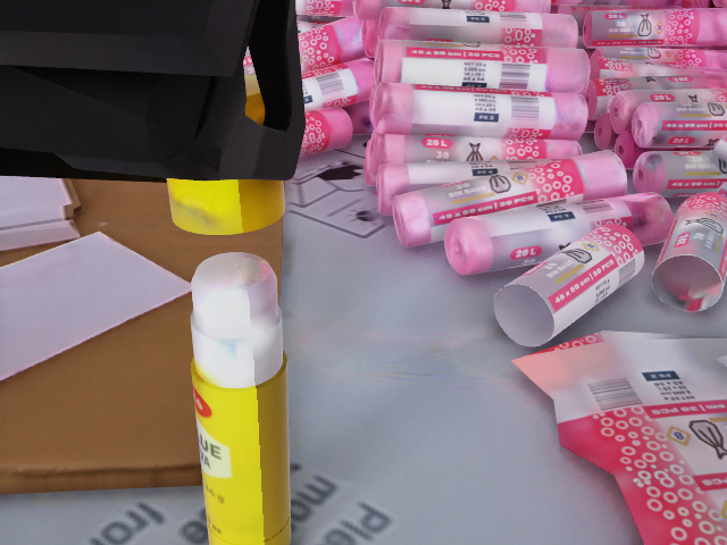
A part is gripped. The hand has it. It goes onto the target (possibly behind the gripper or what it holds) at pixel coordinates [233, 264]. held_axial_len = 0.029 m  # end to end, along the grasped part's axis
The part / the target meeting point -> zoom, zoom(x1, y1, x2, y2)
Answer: zoom(150, 140, 310, 300)
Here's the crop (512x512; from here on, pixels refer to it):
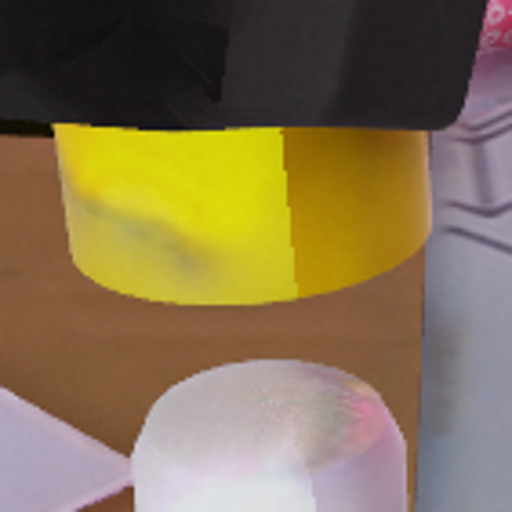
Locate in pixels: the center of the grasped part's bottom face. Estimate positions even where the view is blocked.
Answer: [253, 231]
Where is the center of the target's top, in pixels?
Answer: [265, 400]
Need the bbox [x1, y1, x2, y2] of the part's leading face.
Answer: [71, 166, 431, 305]
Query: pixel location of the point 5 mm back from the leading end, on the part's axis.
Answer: [246, 166]
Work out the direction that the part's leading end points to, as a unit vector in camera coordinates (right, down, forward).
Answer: [0.02, 0.89, 0.46]
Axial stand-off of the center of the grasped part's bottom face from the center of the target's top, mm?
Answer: 14 mm
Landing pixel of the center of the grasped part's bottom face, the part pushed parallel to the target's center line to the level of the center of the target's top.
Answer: [263, 400]
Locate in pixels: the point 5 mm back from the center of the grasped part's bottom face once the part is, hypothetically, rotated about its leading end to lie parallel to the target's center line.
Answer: [249, 168]
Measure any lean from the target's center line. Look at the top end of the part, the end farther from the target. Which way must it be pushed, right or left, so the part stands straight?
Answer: Right
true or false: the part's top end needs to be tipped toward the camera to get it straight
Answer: true
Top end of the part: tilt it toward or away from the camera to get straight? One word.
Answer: toward
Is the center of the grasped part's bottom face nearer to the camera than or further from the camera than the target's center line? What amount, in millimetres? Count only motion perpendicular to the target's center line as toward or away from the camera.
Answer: 0 mm
